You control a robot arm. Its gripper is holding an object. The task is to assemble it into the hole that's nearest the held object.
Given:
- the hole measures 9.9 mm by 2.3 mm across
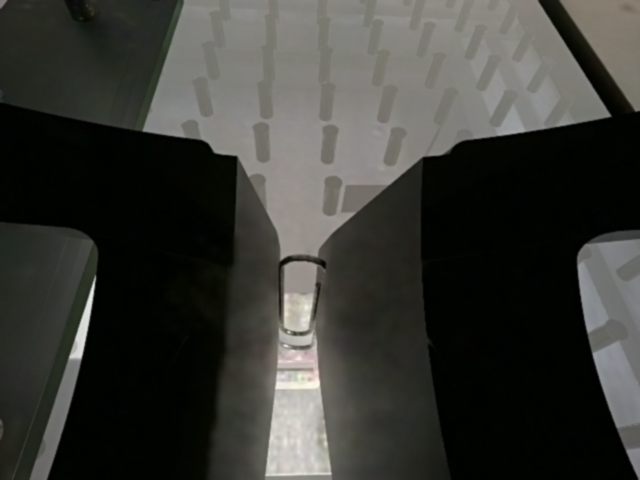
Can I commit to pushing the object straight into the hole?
No. Turn the object 6 degrees counterclockwise, as seen from its rear end. Then slide it straight in.
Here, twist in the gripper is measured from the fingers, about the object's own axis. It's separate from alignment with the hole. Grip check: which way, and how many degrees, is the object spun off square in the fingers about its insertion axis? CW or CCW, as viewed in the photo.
CW 6°
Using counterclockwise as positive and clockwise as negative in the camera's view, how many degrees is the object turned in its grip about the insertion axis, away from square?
-6°
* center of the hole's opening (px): (292, 365)
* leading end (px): (294, 348)
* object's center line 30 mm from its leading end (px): (300, 274)
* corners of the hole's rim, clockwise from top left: (269, 360), (315, 359), (315, 370), (268, 370)
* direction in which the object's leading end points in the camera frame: [-0.08, 0.55, 0.83]
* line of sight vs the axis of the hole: 15 degrees
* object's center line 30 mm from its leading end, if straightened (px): (297, 275)
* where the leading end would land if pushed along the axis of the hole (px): (294, 363)
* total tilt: 1 degree
